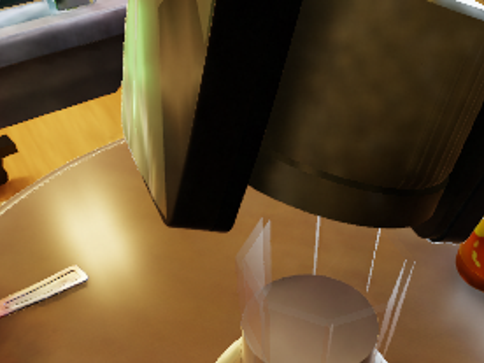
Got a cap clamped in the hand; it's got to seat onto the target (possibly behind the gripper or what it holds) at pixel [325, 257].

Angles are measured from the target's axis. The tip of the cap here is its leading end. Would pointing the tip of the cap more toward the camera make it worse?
Yes

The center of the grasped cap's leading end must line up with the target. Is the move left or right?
Right

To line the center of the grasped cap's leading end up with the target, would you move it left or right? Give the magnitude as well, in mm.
Right, 2.3 mm

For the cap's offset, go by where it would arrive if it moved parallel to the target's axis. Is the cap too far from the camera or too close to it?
Too far from the camera, by 1.1 mm.

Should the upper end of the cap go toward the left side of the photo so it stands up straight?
Yes

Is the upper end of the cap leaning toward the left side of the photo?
No

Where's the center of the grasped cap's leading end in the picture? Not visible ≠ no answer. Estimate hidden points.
(318, 159)

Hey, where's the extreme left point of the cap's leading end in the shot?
(192, 116)

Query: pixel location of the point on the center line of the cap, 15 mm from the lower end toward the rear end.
(360, 20)

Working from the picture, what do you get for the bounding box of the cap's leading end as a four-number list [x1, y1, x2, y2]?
[192, 104, 434, 228]

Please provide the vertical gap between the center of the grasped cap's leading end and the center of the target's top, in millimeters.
15.0 mm

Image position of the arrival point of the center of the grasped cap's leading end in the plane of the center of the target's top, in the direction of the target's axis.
(311, 252)
